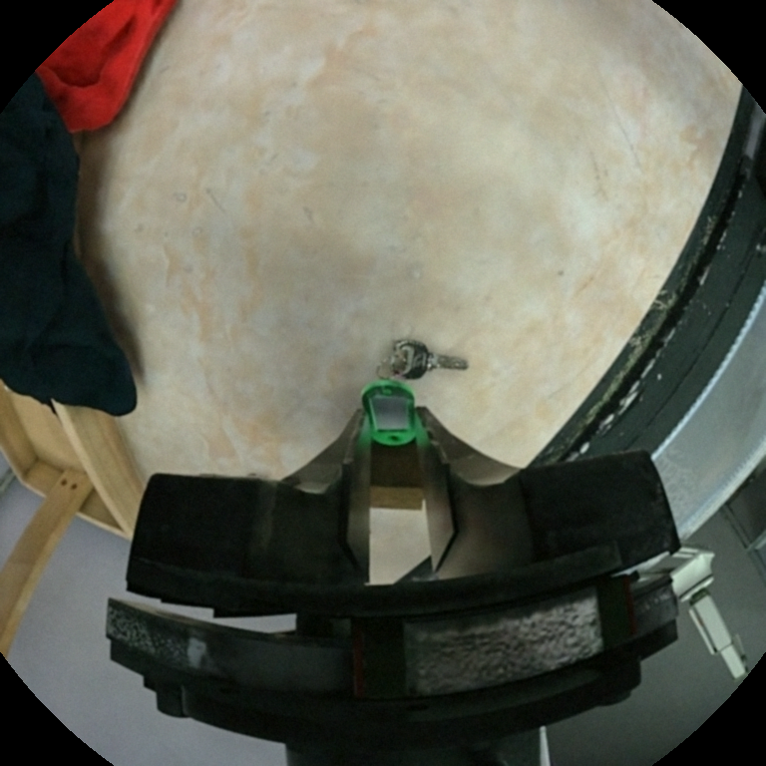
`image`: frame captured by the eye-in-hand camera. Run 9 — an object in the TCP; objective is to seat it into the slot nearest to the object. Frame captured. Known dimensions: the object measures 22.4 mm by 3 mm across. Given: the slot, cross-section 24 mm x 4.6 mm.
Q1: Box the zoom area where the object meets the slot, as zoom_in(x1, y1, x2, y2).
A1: zoom_in(320, 330, 470, 480)
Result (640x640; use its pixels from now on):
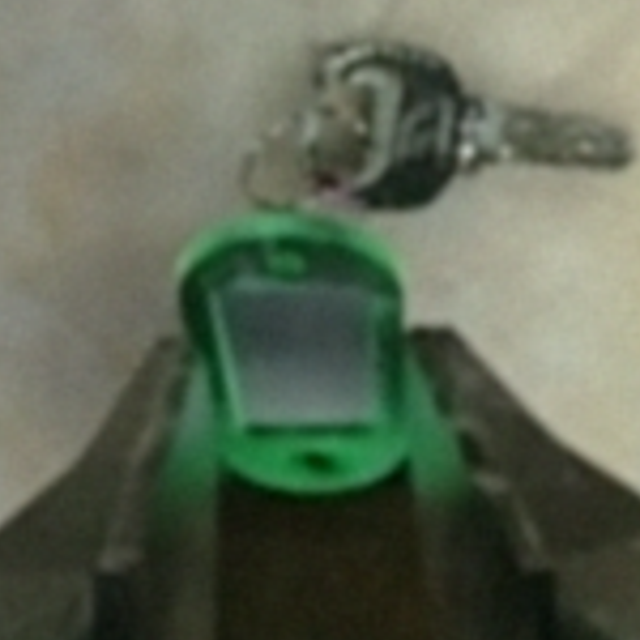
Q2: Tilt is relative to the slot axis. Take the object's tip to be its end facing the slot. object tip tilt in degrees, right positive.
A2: 2
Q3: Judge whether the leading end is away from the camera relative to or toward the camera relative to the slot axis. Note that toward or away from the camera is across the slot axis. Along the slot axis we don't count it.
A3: Toward
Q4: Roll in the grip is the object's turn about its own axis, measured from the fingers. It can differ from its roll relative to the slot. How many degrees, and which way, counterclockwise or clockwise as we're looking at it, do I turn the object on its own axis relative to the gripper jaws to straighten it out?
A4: 5 degrees counterclockwise
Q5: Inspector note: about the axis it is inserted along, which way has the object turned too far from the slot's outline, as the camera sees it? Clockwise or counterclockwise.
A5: counterclockwise
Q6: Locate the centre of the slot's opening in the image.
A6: [315, 466]
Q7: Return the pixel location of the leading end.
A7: [317, 481]
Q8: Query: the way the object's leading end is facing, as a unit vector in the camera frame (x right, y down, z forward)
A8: [0.10, 0.63, 0.77]
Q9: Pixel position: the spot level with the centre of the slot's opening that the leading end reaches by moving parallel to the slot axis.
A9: [321, 526]
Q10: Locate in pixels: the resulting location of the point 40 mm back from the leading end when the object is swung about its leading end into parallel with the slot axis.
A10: [301, 278]
